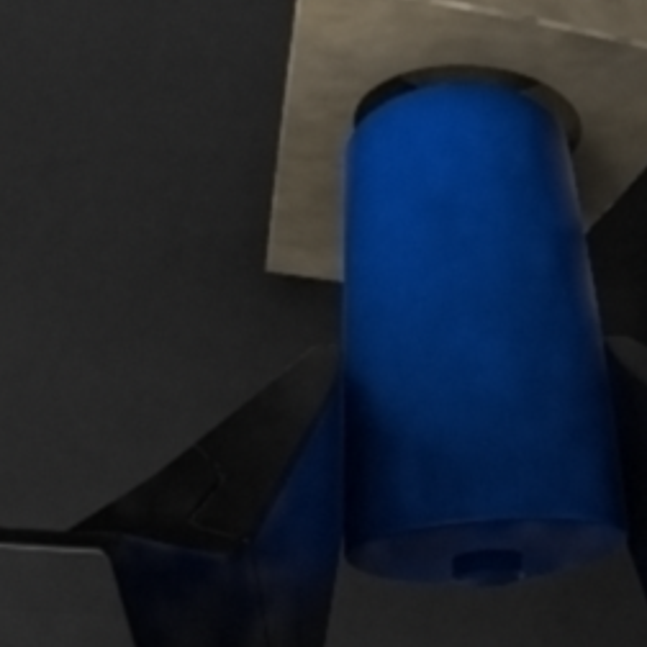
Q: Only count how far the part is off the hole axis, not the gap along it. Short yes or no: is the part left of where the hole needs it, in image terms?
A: Yes
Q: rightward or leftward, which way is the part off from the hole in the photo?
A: leftward
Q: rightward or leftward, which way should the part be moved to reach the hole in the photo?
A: rightward
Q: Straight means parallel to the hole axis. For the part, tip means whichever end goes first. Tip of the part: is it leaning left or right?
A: Left.
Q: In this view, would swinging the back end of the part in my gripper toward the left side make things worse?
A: No
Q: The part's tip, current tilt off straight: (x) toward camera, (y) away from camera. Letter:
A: y
